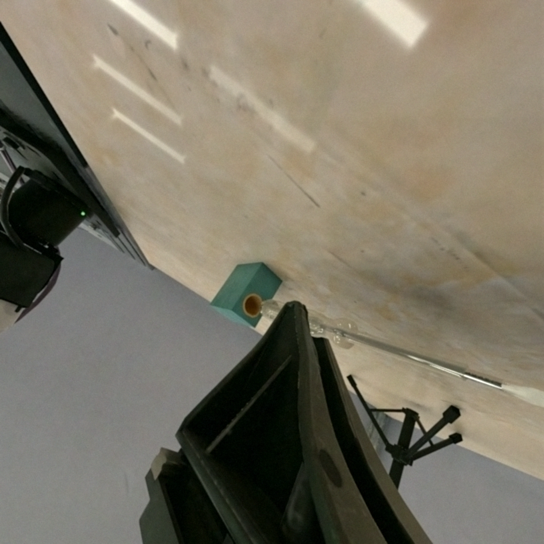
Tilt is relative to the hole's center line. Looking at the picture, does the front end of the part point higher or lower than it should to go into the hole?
higher

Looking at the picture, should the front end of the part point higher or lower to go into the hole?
lower

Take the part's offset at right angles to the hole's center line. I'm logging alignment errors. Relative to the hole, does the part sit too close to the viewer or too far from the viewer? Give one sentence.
It sits too close to the viewer.

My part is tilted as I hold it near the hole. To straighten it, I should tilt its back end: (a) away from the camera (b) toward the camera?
a

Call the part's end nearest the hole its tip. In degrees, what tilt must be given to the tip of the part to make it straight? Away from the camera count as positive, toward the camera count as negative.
-3°

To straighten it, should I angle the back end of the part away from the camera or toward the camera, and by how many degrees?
Away from the camera, 3 degrees
